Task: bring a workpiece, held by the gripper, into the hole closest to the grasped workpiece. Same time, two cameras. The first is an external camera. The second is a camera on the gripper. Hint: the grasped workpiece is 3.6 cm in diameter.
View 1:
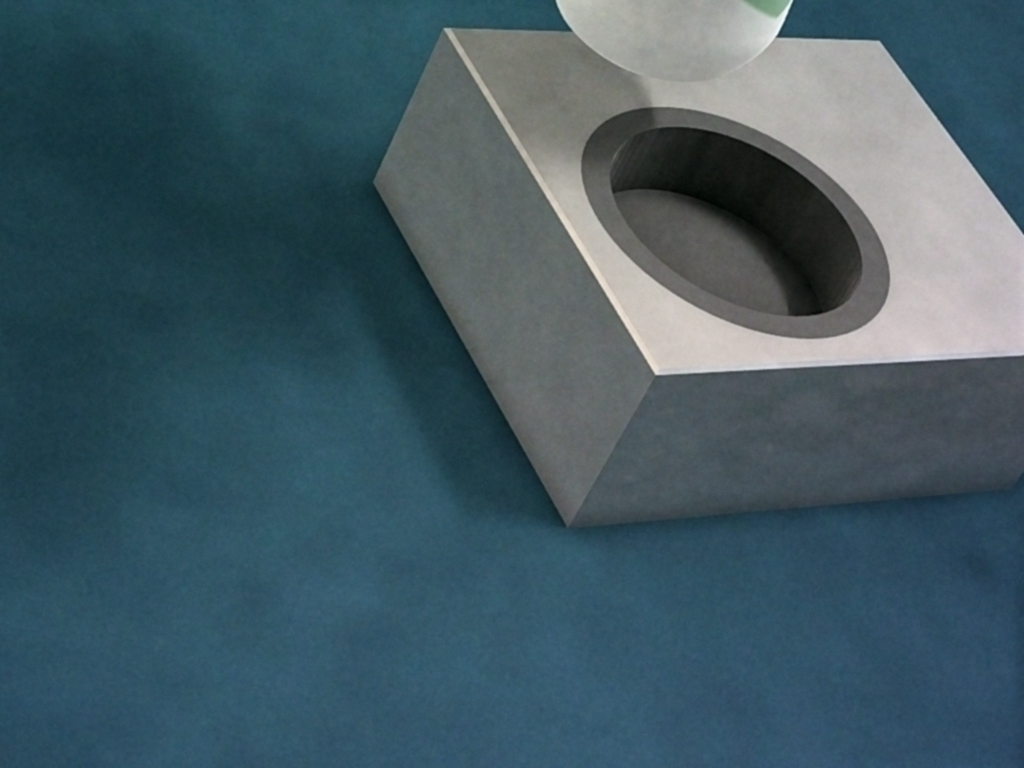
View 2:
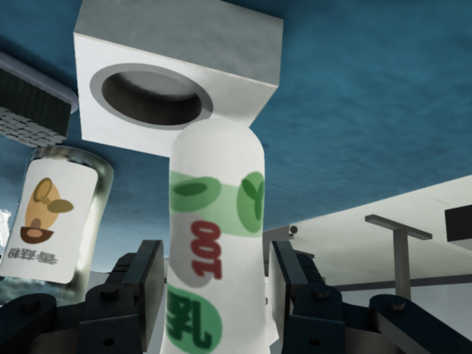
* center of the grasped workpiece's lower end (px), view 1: x=640, y=45
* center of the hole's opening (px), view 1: x=737, y=218
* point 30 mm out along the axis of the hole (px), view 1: x=826, y=62
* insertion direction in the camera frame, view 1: [-0.37, 0.69, 0.62]
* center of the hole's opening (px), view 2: x=152, y=101
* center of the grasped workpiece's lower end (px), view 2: x=217, y=128
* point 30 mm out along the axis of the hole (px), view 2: x=139, y=168
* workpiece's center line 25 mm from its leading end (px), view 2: x=216, y=188
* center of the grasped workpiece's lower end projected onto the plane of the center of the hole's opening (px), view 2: x=220, y=106
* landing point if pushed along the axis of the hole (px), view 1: x=612, y=99
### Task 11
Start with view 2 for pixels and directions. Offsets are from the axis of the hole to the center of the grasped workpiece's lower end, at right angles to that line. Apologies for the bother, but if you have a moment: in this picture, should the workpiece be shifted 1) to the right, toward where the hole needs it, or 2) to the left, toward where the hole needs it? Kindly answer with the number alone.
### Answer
2
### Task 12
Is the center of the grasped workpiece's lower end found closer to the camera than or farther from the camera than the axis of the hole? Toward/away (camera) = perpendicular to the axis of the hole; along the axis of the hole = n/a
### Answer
closer
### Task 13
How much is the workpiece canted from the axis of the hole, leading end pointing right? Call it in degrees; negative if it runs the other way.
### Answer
-5.9
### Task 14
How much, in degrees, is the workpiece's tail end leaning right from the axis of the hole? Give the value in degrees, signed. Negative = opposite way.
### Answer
5.9
